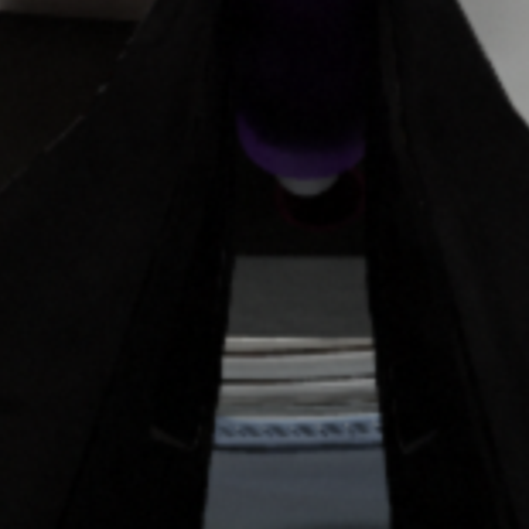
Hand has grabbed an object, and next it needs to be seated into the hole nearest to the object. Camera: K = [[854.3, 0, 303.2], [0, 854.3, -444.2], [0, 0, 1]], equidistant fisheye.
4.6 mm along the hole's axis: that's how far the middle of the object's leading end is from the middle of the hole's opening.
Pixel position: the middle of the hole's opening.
(321, 194)
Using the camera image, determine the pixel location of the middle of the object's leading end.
(307, 179)
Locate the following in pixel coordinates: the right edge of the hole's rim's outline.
(362, 189)
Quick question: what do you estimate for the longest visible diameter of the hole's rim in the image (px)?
81 px
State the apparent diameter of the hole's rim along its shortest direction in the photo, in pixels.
62 px
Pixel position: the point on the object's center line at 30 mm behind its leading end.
(305, 52)
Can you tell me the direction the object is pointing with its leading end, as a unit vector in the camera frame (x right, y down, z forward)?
[0.01, 0.96, 0.28]
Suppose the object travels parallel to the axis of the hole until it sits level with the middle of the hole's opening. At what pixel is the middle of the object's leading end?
(309, 194)
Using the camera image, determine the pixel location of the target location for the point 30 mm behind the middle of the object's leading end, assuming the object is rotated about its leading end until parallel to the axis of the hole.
(290, 50)
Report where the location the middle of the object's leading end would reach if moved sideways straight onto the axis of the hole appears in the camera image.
(320, 178)
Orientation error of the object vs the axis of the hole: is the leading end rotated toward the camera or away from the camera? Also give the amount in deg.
Away, 1°
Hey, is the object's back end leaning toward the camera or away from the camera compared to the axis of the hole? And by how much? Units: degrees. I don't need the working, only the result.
Toward, 1°
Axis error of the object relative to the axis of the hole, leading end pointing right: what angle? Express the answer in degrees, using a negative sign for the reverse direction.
-3
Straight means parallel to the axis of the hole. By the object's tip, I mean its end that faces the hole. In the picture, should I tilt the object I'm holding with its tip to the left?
No
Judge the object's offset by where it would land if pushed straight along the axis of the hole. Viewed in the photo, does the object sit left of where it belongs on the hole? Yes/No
Yes
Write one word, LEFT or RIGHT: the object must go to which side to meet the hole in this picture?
RIGHT
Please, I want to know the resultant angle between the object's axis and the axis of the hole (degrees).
4°
